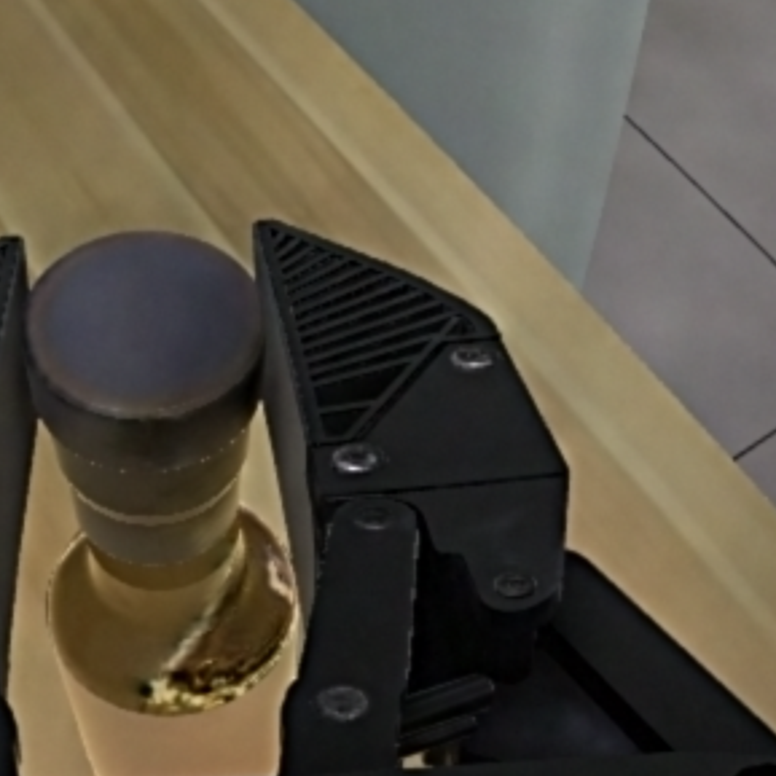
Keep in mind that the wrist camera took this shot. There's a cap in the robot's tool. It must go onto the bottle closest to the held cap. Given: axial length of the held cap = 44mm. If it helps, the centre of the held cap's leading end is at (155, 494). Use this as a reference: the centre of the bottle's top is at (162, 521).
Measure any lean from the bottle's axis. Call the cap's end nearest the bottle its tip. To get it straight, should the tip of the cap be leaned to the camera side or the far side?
Lean it 2° to the far side.

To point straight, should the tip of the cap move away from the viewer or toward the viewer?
away

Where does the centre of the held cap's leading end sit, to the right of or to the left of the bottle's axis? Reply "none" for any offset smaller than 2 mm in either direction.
none

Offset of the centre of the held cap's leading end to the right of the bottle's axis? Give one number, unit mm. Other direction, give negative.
-0.5

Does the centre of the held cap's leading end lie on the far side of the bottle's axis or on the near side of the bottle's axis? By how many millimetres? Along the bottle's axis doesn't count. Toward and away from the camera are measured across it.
far side, 3.0 mm

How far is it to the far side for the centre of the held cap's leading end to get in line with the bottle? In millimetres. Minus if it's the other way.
-3.0

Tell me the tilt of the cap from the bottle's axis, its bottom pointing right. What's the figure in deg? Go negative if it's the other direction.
-1

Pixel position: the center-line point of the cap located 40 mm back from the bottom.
(141, 339)

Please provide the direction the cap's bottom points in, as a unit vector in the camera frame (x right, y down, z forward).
[0.07, 0.71, 0.70]

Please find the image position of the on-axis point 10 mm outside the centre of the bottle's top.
(158, 490)

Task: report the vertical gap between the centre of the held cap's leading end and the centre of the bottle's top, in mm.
3.6 mm

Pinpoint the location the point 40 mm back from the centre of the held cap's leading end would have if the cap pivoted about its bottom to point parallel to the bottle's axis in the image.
(137, 346)

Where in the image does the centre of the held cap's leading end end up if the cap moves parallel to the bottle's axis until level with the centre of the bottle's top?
(157, 505)
